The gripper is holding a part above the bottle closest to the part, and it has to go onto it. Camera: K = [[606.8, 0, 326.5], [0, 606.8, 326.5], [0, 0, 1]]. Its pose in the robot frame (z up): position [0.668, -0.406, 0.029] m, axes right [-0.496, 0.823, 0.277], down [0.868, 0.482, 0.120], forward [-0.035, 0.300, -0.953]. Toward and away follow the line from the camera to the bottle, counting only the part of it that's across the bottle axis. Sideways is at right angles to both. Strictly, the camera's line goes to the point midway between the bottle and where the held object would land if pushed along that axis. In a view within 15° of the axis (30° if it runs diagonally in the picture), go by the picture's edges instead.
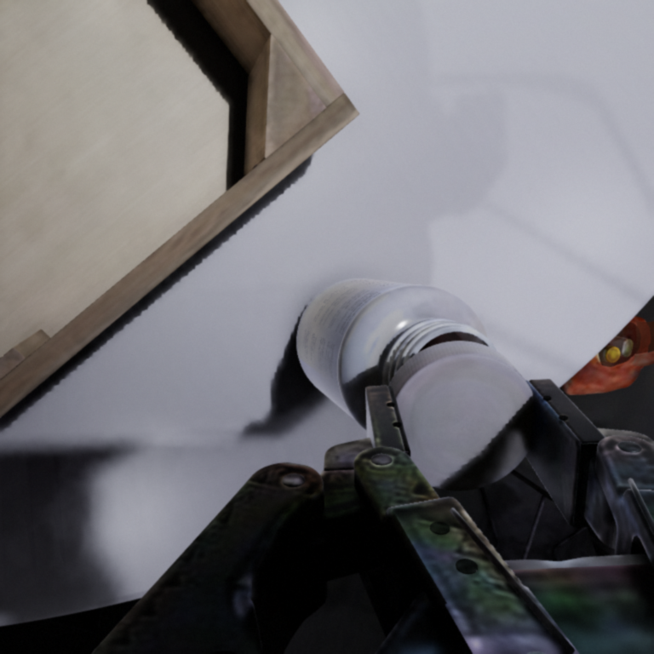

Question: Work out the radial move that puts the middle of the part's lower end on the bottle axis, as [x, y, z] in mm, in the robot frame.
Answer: [-7.1, 3.7, 0.0]

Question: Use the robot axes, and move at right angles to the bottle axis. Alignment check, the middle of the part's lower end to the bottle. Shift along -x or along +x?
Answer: -x

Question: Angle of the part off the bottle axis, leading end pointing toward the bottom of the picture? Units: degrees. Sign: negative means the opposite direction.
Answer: -15

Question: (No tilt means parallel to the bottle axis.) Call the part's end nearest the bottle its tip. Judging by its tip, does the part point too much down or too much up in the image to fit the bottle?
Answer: up

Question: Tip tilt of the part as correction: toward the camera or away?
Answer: As correction, the tip should be tilted 9° toward the camera.

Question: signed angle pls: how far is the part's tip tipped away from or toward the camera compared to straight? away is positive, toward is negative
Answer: +9°

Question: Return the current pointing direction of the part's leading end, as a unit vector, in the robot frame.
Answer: [-0.27, 0.13, -0.95]

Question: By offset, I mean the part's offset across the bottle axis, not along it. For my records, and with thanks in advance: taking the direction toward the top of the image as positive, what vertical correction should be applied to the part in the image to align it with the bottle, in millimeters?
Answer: +7 mm

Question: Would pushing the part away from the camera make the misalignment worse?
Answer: No

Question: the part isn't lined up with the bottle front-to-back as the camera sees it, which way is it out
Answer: forward, toward the camera

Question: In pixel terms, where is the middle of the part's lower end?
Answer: (454, 408)

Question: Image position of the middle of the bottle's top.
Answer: (454, 382)

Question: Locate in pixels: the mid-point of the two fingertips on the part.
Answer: (455, 415)

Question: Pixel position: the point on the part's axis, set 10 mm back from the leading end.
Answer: (462, 424)

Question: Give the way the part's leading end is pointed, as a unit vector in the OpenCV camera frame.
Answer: [-0.02, -0.29, 0.96]

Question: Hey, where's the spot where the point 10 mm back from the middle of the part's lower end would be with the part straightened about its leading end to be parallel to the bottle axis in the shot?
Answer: (472, 418)

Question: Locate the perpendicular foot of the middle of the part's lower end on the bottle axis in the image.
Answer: (476, 392)
